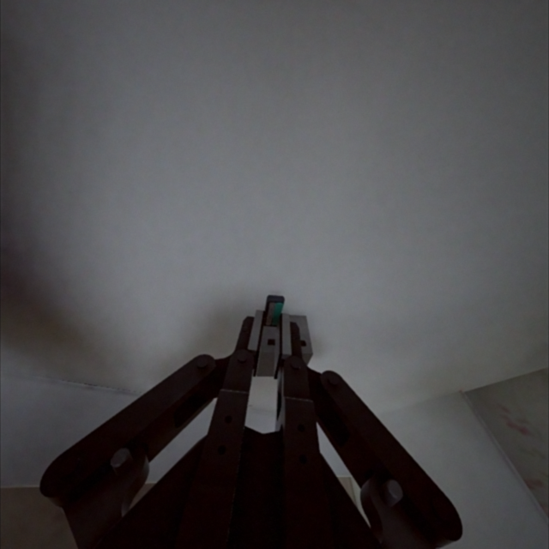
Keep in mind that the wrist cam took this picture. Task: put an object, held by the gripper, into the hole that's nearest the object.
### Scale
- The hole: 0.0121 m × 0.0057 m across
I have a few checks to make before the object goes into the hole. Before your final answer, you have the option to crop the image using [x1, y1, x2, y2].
[240, 270, 340, 370]
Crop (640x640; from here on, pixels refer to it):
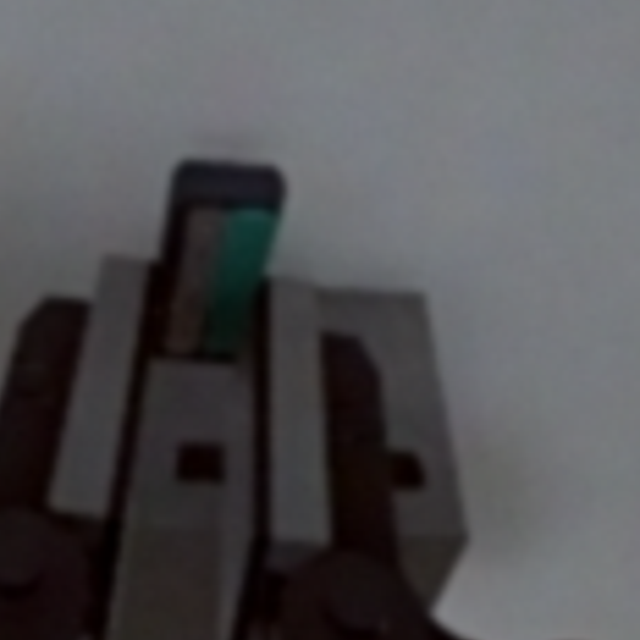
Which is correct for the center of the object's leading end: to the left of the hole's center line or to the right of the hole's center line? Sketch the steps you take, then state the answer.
Leading end at (192, 343), hole at (216, 463)
Gap along the axis ≈ 25.7 mm
Pushed straight in, it lands at (171, 456)
Its miss has a component of 46.1 px to the left
Scale that way ≈ 7.6 px/mm
Offset = 46.1 / 7.6 = 6.1 mm
Final answer: Left
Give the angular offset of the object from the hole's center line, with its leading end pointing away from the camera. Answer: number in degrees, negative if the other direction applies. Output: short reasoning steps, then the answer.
If it were straight, the object would be seen about 35° from end-on
It's seen about 24° from end-on
Its back end leans 35 - 24 = 11° nearer to the camera, so its leading end points further from the camera
Final answer: 11
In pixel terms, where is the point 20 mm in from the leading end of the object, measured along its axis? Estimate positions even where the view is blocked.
(209, 267)
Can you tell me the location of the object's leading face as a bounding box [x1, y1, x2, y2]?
[144, 322, 238, 365]
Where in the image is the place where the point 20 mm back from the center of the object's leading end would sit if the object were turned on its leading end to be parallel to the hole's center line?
(212, 237)
